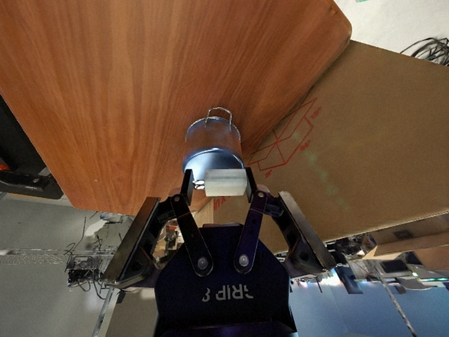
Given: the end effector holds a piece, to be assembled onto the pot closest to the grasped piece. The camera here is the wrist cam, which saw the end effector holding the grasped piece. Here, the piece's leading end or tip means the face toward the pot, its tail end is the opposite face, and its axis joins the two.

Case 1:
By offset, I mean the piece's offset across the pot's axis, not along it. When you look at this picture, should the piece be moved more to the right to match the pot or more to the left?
left
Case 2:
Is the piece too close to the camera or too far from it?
Too close
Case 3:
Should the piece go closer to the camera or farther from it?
Farther
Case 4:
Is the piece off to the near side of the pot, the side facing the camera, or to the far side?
near
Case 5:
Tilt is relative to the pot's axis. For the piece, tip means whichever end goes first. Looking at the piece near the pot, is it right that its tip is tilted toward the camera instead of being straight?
Yes
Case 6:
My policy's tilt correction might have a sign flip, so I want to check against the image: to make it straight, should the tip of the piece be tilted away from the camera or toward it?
The tip should be tilted away from the camera.
